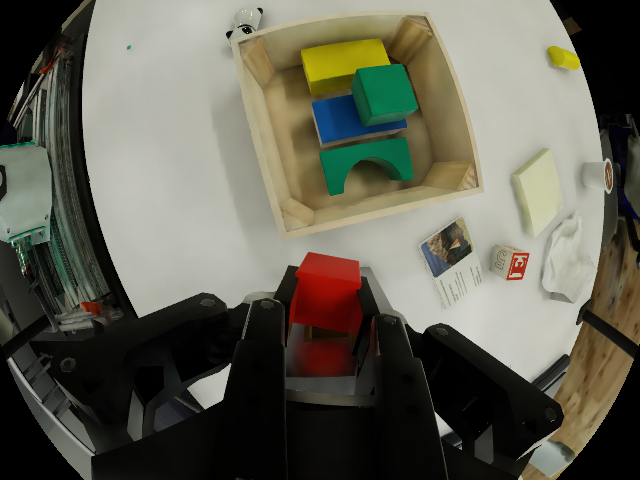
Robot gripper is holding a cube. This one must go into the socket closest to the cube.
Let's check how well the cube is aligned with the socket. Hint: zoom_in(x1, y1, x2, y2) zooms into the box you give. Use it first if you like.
zoom_in(250, 190, 400, 340)
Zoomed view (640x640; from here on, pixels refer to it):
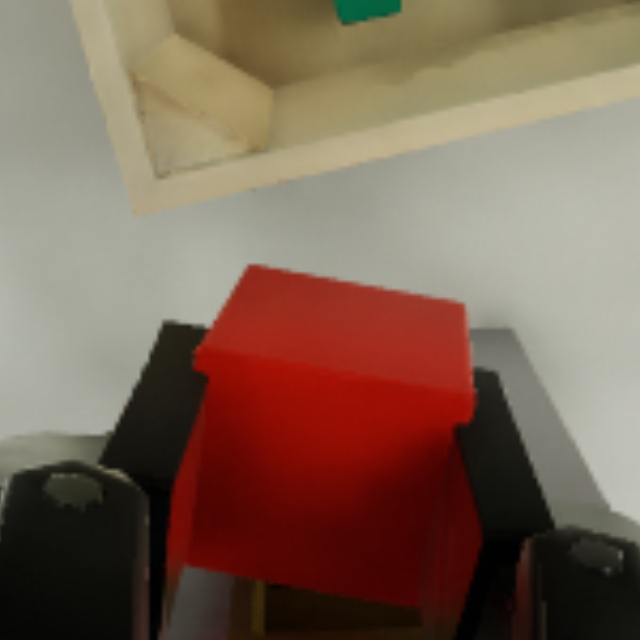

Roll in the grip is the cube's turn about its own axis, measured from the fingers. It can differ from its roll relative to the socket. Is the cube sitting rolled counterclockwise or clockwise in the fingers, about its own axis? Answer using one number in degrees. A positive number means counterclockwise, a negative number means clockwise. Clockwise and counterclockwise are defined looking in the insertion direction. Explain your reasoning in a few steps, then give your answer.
Across its leading end, its midline runs from (198, 500) to (424, 543)
Square in the fingers, that would run from (196, 506) to (423, 537)
So it's rolled about 6° clockwise
Final answer: -6

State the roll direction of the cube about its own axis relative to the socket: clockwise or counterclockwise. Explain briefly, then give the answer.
Across its leading end, its midline runs from (198, 500) to (424, 543)
Matched to the socket, that would run from (196, 508) to (423, 535)
So it's rolled about 7° clockwise
Final answer: clockwise

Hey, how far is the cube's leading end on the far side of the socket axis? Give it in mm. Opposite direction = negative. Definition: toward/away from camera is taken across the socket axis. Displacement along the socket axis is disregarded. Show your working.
Leading end at (311, 523), socket at (373, 554)
Gap along the axis ≈ 5.4 mm
Pushed straight in, it lands at (311, 557)
Its miss has a component of 1.8 px towards the camera
Scale that way ≈ 4.31 px/mm
Offset = 1.8 / 4.31 = 0.4 mm
Final answer: -0.4

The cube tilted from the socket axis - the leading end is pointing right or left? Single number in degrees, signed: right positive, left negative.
-10

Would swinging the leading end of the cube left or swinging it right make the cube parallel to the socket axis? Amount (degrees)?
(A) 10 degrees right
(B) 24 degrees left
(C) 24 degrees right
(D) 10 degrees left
A

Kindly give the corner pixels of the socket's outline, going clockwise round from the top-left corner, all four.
(260, 495), (469, 487), (510, 622), (251, 633)

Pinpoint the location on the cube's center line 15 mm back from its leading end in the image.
(330, 421)

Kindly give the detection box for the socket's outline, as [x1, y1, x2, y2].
[251, 487, 510, 633]
